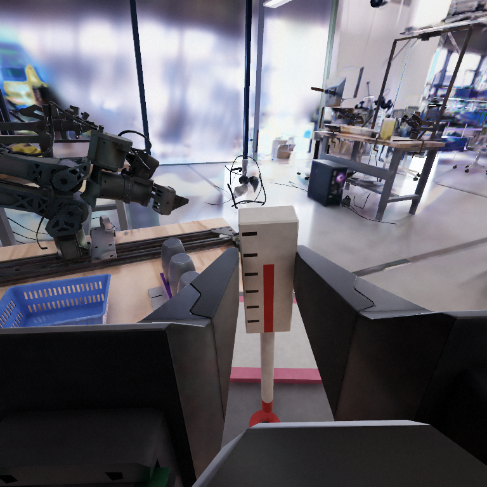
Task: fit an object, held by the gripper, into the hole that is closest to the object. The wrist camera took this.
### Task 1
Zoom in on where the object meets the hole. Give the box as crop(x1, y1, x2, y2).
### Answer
crop(220, 350, 320, 450)
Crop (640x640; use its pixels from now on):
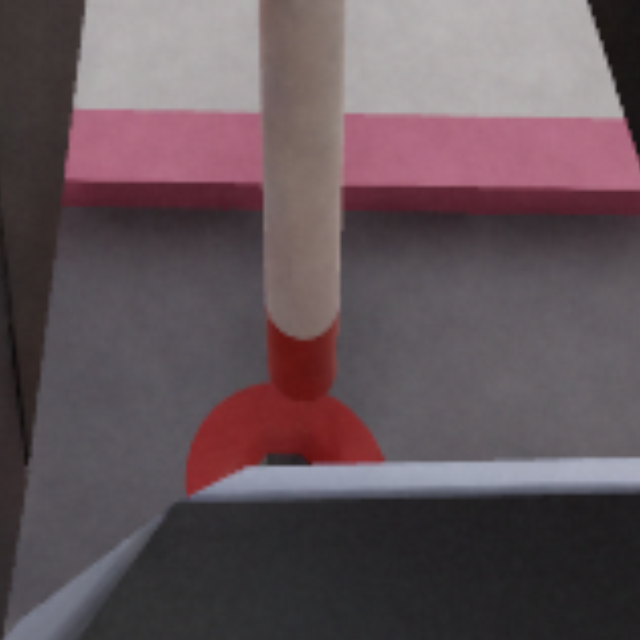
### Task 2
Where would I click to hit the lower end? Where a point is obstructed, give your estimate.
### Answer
(302, 382)
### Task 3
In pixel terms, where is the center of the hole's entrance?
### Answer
(288, 485)
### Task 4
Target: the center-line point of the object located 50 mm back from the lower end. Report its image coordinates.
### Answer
(302, 110)
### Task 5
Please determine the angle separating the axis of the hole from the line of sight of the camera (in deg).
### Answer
29°
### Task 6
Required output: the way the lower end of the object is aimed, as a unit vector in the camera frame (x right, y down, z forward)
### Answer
[0.05, 0.81, 0.58]
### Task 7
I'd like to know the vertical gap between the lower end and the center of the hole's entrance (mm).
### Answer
18.8 mm
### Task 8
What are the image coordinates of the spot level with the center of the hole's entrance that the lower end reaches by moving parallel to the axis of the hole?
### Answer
(287, 488)
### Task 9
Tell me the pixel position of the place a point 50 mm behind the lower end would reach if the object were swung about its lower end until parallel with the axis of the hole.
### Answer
(348, 40)
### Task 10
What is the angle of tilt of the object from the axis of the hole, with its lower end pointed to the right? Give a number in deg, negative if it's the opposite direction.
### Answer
3
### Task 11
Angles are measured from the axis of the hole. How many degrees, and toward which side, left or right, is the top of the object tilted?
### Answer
3 degrees, left
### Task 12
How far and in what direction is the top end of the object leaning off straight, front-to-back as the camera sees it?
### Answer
9° toward the camera
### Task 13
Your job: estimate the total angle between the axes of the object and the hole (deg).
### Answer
9°
